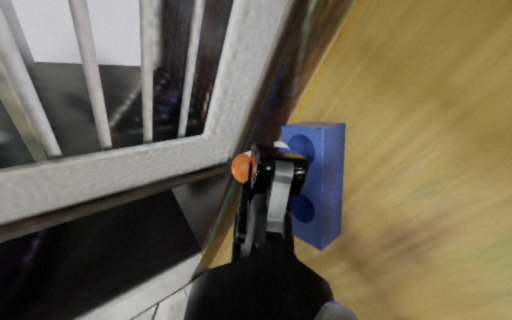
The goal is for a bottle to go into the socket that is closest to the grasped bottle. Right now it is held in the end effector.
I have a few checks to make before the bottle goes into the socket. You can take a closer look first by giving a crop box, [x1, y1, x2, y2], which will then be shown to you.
[200, 90, 330, 220]
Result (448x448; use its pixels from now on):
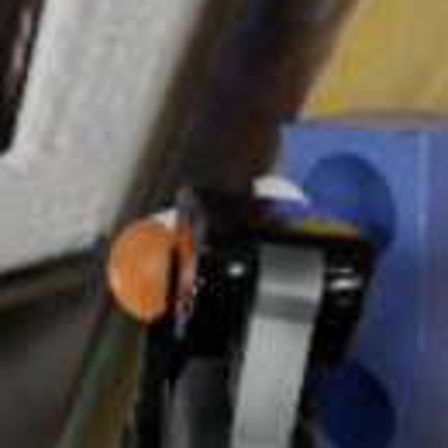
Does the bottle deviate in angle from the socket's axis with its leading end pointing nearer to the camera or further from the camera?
nearer
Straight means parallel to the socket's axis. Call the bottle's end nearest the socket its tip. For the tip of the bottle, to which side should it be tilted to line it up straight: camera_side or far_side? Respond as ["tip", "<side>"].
["tip", "far_side"]
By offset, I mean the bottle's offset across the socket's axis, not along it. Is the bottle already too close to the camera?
No
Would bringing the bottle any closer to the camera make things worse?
No
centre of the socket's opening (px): (346, 210)
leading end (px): (281, 230)
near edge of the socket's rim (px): (392, 195)
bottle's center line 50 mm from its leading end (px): (148, 272)
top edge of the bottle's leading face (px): (264, 178)
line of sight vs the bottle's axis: 50°
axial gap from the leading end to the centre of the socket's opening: 27.7 mm
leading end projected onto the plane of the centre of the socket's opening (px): (337, 212)
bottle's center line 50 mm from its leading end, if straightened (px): (155, 271)
